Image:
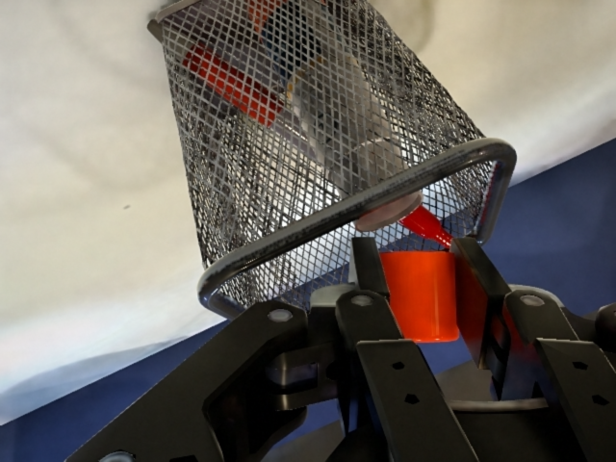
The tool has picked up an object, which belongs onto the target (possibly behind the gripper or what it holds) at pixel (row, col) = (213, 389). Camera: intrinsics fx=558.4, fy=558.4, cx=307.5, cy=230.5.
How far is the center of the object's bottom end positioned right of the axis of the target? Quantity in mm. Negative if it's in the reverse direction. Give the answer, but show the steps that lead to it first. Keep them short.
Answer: Leading end at [410, 254], target at [389, 213]
Gap along the axis ≈ 15.2 mm
Pushed straight on, it lands at [388, 212]
Its miss has a component of 0.6 px left
Scale that way ≈ 3.22 px/mm
Offset = 0.6 / 3.22 = 0.2 mm
=> -0.2
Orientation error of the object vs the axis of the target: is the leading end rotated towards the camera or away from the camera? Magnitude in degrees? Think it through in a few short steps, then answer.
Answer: If it were straight, the object would be seen about 75° from end-on
It's seen about 85° from end-on
Its tail end leans 85 - 75 = 10° away from the camera, so its leading end points towards the camera
=> 10° towards
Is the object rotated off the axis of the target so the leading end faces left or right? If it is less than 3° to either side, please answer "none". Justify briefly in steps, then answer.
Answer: Leading end at [410, 254]
20 mm back along its center line: [412, 321]
If it were straight, that would be at [441, 314]
The difference has a component of 29.1 px left
At about 3.41 px/mm, that's 29.1 / 3.41 = 8.5 mm
Its tail end leans asin(8.5 / 20) = 25° that way, so its leading end points right
=> Right
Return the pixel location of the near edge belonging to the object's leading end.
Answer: [404, 251]
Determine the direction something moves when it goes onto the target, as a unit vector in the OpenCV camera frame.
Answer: [-0.38, -0.85, 0.36]
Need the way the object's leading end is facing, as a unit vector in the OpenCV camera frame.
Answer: [0.00, -0.99, 0.13]
